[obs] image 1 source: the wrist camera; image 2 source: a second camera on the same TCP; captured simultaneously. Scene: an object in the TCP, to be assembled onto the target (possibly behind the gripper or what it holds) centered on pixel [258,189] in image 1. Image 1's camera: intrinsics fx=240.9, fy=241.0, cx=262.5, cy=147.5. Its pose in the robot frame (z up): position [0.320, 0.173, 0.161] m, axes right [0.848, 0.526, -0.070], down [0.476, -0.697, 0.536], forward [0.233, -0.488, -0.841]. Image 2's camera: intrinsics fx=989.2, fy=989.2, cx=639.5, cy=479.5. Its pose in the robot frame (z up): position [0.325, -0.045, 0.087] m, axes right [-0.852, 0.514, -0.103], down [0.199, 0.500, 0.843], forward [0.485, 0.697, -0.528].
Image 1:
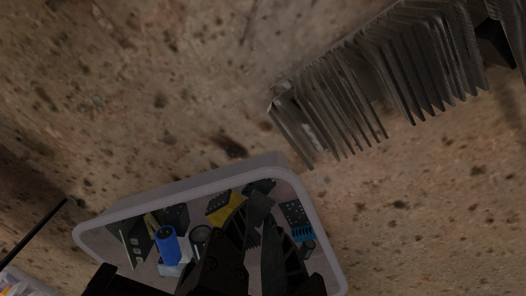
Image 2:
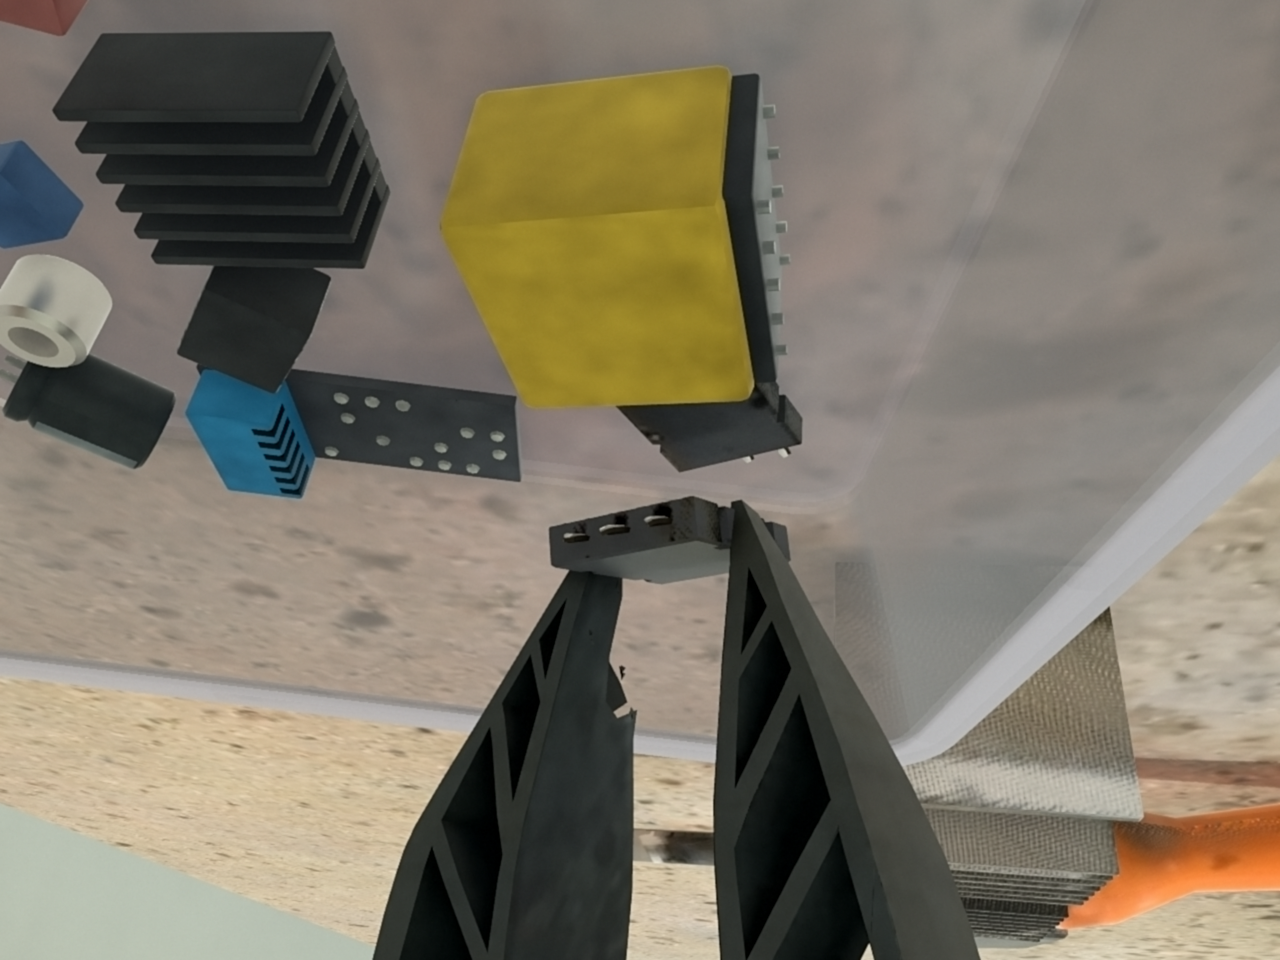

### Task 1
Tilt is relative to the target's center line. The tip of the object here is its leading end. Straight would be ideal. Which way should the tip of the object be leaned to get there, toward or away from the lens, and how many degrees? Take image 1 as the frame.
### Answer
Toward the lens, 19°
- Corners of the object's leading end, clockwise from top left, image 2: (548, 526), (693, 494), (786, 524), (657, 549)
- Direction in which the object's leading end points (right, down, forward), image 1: [-0.12, -0.25, 0.96]
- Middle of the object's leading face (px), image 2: (673, 525)
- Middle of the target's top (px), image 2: (696, 411)
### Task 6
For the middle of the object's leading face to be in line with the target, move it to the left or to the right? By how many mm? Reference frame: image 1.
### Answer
Left, 0.3 mm
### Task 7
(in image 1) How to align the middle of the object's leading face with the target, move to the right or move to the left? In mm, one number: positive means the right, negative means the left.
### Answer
-0.3
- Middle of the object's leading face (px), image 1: (256, 207)
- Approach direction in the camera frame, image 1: [0.07, -0.54, 0.84]
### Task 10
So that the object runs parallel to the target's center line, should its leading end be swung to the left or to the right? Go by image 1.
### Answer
Right
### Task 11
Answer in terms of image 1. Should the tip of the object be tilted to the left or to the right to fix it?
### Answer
The tip should be tilted to the right.
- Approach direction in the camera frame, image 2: [0.10, -0.84, 0.53]
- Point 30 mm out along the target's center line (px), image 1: (254, 217)
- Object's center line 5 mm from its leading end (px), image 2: (676, 565)
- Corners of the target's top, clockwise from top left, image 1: (255, 174), (276, 185), (260, 203), (240, 194)
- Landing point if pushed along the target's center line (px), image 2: (684, 407)
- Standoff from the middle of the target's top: 18.2 mm
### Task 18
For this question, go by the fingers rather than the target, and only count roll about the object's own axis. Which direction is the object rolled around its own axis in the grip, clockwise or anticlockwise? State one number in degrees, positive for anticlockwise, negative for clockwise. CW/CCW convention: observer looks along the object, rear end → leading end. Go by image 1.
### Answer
0
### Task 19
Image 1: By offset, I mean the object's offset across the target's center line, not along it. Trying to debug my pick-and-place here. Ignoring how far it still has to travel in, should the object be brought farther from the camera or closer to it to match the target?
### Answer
Closer
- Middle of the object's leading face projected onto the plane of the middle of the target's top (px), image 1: (258, 191)
